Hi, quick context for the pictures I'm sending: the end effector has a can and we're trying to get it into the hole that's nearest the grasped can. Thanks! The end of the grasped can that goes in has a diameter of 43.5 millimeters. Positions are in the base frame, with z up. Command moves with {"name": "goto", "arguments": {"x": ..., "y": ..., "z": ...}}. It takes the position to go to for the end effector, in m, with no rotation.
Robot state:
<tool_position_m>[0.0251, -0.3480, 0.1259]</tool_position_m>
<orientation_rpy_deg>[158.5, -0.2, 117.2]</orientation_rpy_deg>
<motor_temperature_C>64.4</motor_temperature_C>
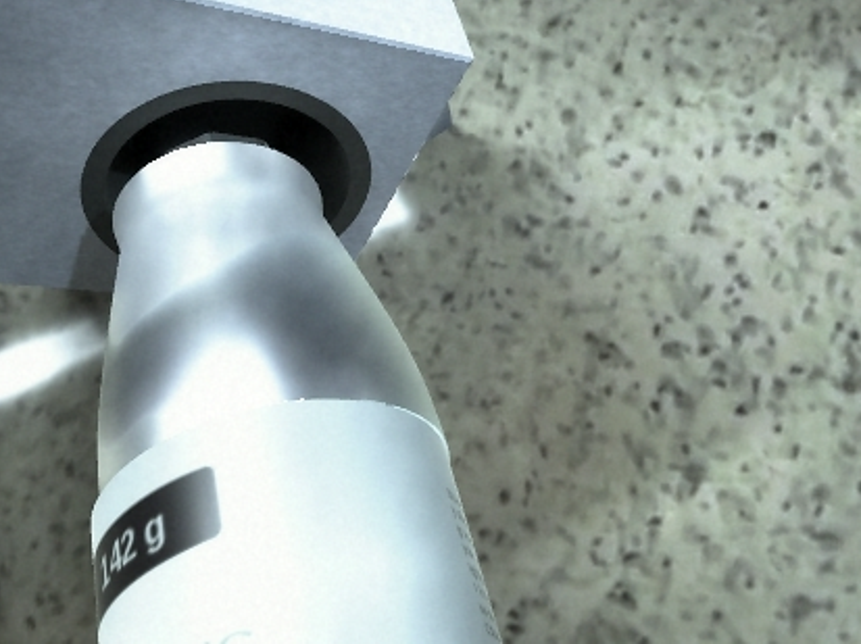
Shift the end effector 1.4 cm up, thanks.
{"name": "goto", "arguments": {"x": 0.0251, "y": -0.3480, "z": 0.1399}}
